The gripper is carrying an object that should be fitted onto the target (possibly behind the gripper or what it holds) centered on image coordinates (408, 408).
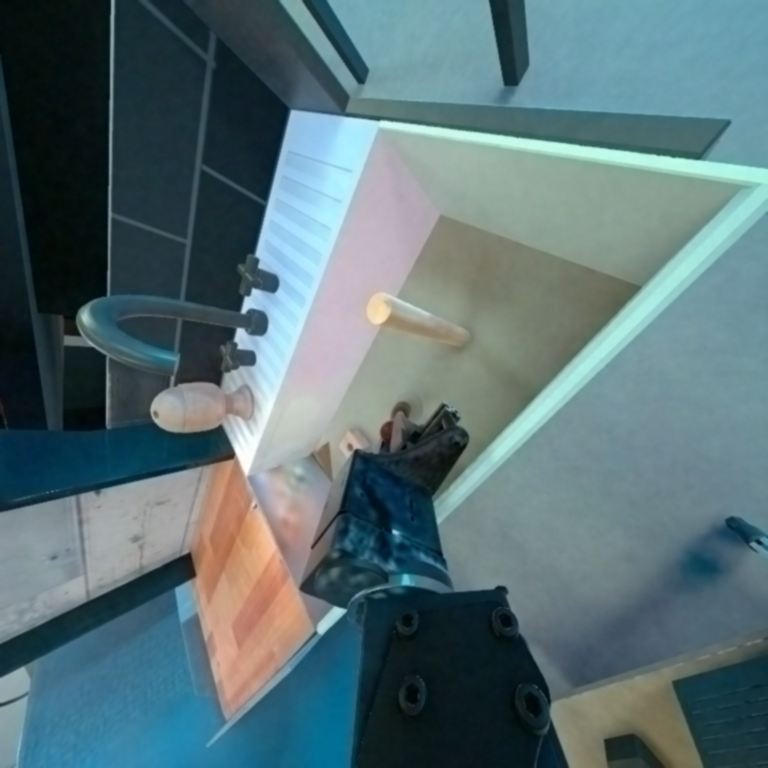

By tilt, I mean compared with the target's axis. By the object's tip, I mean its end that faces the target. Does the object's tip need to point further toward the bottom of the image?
Yes
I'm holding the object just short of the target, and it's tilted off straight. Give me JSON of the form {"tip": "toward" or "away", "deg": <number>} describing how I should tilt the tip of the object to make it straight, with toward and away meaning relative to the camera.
{"tip": "toward", "deg": 21}
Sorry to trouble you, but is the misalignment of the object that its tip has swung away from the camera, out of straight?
Yes
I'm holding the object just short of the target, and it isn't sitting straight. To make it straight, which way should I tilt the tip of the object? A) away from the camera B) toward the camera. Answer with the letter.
B
